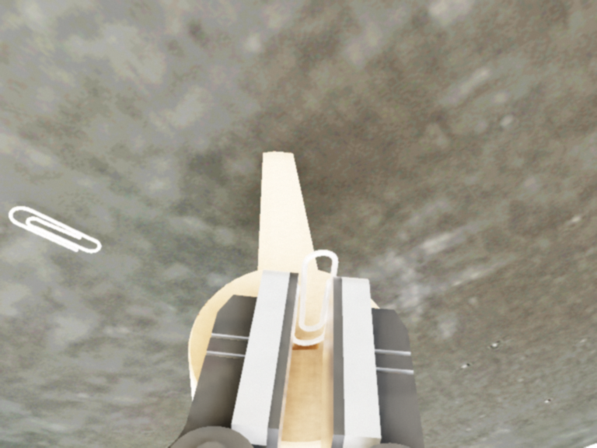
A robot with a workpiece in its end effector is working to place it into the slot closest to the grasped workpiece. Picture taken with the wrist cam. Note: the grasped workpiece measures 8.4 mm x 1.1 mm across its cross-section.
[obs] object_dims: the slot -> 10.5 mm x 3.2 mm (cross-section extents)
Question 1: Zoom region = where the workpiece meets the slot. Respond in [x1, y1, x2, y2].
[240, 240, 380, 380]
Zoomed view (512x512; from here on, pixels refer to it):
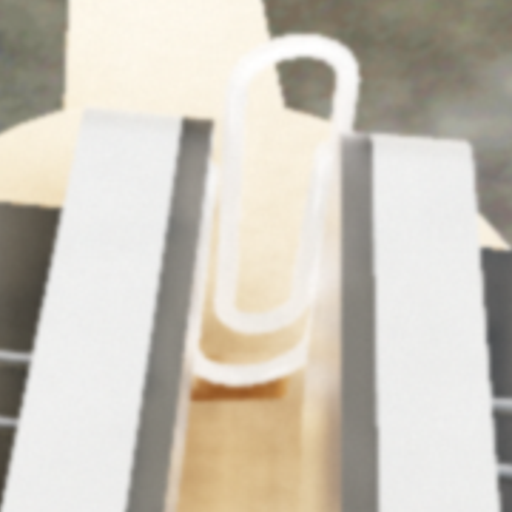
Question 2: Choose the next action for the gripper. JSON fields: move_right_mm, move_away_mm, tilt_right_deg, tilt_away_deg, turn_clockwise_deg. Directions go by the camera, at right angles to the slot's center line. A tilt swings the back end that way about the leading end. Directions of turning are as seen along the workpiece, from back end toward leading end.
{"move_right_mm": -2.8, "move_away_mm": 0.3, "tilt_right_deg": 1, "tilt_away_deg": 0, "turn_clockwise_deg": 5}
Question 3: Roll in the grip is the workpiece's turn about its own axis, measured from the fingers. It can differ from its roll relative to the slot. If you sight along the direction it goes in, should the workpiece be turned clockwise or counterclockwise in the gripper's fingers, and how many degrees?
Clockwise, 13.3 degrees
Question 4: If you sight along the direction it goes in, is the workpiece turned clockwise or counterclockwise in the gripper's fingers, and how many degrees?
Counterclockwise, 13.3 degrees
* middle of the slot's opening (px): [199, 377]
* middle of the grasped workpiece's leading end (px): [248, 380]
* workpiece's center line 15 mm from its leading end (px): [266, 219]
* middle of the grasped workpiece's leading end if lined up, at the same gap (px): [200, 369]
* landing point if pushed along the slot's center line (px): [246, 388]
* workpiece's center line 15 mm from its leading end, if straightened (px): [272, 218]
